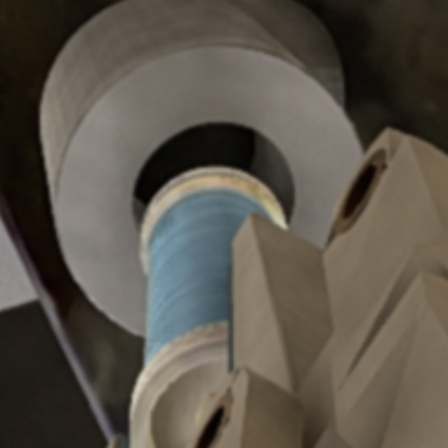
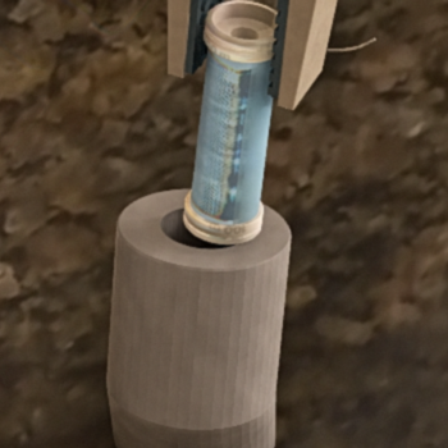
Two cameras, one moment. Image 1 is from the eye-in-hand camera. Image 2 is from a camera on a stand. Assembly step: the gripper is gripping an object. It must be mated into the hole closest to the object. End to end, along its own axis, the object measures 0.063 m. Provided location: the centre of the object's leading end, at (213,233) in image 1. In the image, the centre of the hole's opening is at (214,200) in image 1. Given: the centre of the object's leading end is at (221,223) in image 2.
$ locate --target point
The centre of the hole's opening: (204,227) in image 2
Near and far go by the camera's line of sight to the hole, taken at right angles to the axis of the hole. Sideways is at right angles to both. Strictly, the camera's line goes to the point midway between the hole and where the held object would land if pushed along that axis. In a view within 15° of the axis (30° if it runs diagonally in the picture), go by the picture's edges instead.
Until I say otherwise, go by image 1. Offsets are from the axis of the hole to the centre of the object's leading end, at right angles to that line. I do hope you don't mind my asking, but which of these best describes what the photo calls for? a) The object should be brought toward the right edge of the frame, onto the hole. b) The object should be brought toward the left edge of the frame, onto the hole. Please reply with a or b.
a

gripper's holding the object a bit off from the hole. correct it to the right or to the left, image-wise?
to the right

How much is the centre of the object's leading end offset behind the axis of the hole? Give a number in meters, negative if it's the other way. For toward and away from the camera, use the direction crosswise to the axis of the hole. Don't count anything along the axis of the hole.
0.0039

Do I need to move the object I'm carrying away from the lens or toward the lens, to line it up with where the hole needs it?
I need to move it toward the lens.

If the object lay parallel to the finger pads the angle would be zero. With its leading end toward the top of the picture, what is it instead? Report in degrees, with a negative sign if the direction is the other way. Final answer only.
0

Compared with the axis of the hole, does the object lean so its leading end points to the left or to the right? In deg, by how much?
Right, 7 degrees

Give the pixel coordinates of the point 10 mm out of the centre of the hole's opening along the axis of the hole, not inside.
(226,222)

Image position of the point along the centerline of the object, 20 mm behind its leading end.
(218,286)

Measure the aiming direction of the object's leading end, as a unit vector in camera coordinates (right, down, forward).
[-0.02, -0.18, 0.98]

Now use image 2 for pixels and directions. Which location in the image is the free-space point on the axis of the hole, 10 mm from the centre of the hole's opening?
(207,193)

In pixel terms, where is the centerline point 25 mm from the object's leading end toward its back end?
(231,142)

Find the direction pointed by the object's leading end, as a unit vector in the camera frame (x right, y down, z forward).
[-0.07, 0.79, 0.61]

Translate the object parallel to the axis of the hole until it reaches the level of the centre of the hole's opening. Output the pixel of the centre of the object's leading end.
(221,228)

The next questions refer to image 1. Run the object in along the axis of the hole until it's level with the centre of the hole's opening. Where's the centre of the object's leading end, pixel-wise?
(211,230)

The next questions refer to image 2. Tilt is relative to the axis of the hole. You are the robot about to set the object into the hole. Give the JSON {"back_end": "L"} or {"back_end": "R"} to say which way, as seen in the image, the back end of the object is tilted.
{"back_end": "R"}
